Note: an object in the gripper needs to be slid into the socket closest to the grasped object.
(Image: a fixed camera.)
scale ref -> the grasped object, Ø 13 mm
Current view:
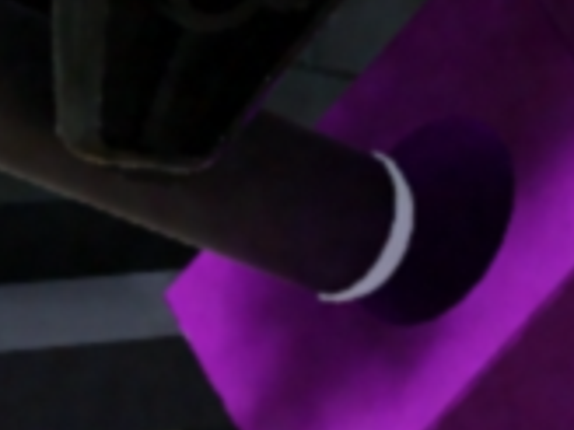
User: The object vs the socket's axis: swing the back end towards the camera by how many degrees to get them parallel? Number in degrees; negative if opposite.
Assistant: 1

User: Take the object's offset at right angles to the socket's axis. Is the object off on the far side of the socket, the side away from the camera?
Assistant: Yes

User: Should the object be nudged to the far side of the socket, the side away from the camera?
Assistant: No

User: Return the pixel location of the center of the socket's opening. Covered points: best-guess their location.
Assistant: x=430, y=220

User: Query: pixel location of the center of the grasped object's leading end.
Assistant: x=373, y=235

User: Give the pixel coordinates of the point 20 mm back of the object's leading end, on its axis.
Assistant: x=200, y=164

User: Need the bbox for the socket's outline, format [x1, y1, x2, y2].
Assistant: [348, 116, 513, 325]

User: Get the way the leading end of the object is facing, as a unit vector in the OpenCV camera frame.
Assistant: [0.70, 0.28, 0.66]

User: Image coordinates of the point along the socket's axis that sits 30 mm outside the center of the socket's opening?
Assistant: x=183, y=93

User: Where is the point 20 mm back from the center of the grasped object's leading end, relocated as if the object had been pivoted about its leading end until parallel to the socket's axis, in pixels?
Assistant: x=210, y=152

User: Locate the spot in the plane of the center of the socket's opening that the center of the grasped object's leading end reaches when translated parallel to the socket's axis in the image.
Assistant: x=383, y=240
